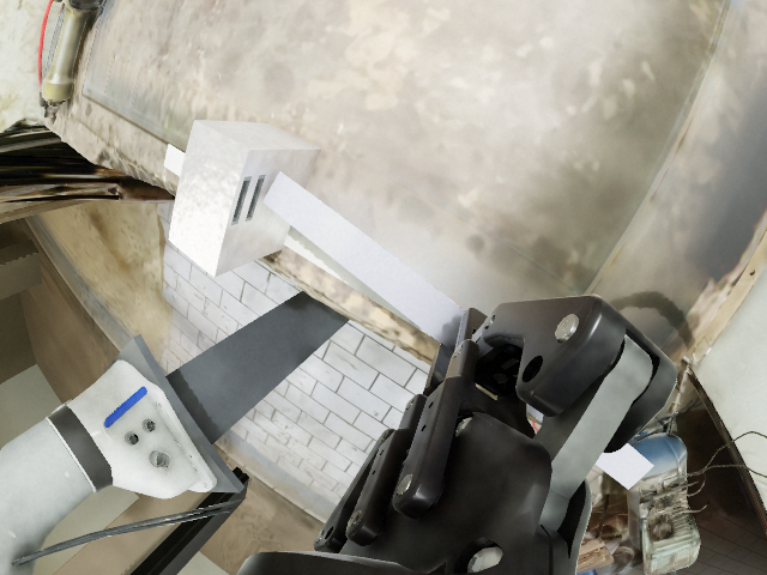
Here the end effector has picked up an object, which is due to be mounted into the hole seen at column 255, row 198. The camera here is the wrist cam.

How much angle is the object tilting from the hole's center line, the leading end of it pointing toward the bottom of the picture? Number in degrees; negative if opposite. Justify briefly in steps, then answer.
Leading end at (271, 187)
50 mm back along its center line: (338, 238)
If it were straight, that would be at (344, 230)
The difference has a component of 9.9 px toward the bottom of the picture
At about 2.01 px/mm, that's 9.9 / 2.01 = 4.9 mm
Its tail end leans asin(4.9 / 50) = 6° that way, so its leading end points toward the top of the picture
Answer: -6

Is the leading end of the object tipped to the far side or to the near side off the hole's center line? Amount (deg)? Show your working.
If it were straight, the object would be seen about 58° from end-on
It's seen about 57° from end-on
Its tail end leans 58 - 57 = 1° to the near side, so its leading end points to the far side
Answer: far side, 1 deg

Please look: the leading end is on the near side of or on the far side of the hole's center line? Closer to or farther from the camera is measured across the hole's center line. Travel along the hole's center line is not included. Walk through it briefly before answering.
Leading end at (271, 187), hole at (255, 198)
Gap along the axis ≈ 2.7 mm
Pushed straight in, it lands at (267, 184)
Its miss has a component of 3.8 px to the far side
Scale that way ≈ 0.97 px/mm
Offset = 3.8 / 0.97 = 3.9 mm
Answer: far side

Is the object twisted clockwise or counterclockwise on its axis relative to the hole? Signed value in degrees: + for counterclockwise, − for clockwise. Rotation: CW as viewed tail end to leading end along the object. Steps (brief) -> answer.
Across its leading end, its midline runs from (262, 202) to (280, 171)
Matched to the hole, that would run from (265, 201) to (278, 171)
So it's rolled about 12° clockwise
Answer: -12

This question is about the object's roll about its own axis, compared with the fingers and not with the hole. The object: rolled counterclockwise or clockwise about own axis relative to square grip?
clockwise
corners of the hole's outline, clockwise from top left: (258, 179), (264, 178), (252, 216), (246, 218)
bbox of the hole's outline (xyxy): [246, 178, 264, 218]
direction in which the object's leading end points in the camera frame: [-0.78, -0.61, 0.15]
